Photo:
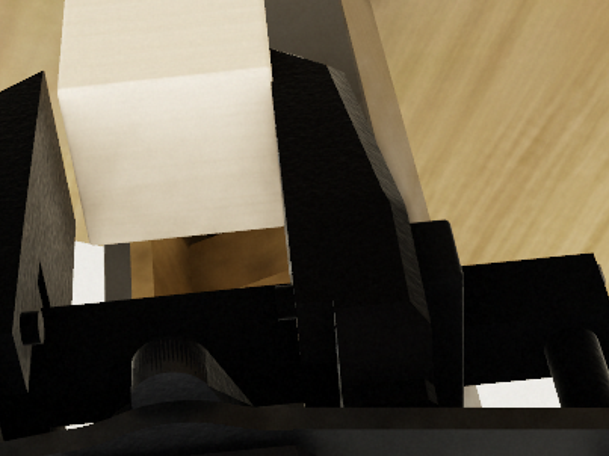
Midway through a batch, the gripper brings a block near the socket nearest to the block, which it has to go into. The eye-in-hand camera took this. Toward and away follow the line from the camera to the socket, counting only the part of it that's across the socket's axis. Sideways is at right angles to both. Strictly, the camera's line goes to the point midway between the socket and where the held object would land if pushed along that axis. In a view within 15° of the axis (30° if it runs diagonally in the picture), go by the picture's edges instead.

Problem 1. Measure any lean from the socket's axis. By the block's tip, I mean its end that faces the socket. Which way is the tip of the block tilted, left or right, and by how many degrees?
Left, 17 degrees

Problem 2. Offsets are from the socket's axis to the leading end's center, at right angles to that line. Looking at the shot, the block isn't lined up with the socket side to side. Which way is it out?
Left

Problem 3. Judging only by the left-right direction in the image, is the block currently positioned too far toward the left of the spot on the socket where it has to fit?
Yes

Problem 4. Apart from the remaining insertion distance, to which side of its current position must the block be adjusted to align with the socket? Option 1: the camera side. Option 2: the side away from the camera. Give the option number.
2

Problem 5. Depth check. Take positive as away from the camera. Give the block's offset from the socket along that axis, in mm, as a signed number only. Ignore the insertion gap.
-8

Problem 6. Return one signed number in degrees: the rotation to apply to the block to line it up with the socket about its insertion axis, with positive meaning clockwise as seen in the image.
-2

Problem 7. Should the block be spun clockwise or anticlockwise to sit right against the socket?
anticlockwise

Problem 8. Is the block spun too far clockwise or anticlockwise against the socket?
clockwise
